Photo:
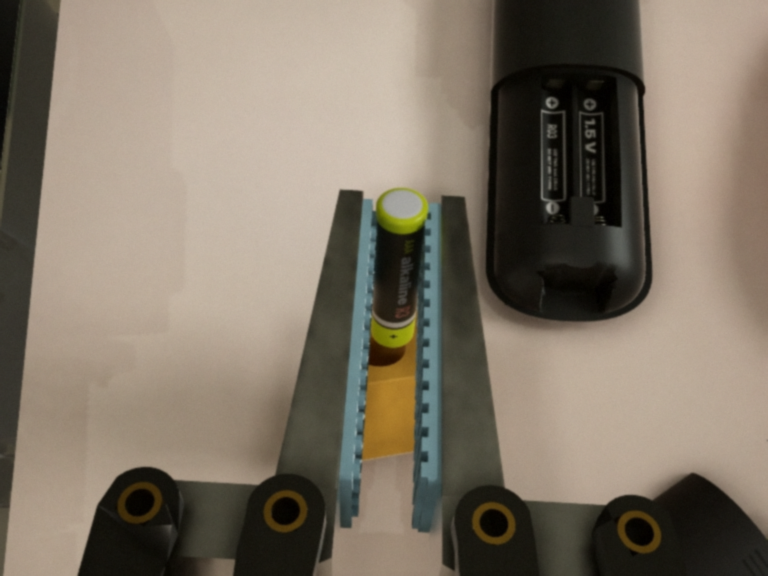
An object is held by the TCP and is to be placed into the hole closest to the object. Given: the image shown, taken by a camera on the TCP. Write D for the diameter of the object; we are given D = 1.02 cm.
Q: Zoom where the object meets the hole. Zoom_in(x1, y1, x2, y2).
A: zoom_in(230, 190, 440, 400)
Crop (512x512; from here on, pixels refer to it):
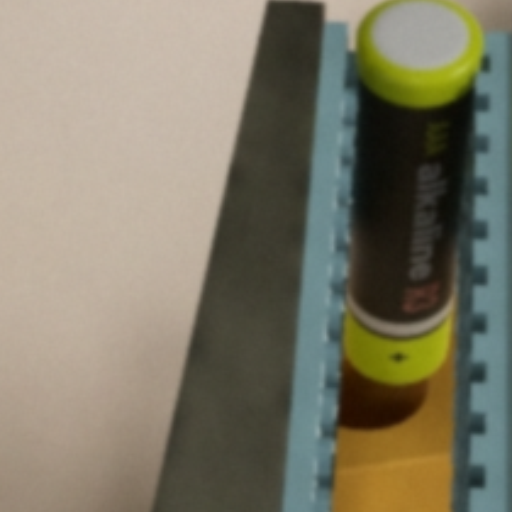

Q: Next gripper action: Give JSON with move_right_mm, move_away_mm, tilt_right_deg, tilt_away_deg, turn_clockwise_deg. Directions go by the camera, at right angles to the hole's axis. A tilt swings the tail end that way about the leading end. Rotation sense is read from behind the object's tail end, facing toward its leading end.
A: {"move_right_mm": -3.0, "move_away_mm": -0.2, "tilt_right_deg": 0, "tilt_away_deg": 11, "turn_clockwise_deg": 0}

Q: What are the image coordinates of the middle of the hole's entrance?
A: (362, 382)

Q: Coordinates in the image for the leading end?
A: (395, 350)

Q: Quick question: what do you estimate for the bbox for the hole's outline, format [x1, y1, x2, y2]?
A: [296, 336, 428, 430]

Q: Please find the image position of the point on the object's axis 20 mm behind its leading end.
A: (405, 223)

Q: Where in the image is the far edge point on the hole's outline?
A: (366, 336)

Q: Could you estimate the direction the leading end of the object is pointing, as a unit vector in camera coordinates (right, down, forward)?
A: [-0.04, 0.62, 0.78]

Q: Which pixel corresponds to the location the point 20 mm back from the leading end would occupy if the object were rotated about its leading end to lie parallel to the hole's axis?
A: (407, 194)

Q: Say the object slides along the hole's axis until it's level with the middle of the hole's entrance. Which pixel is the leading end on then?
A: (392, 382)
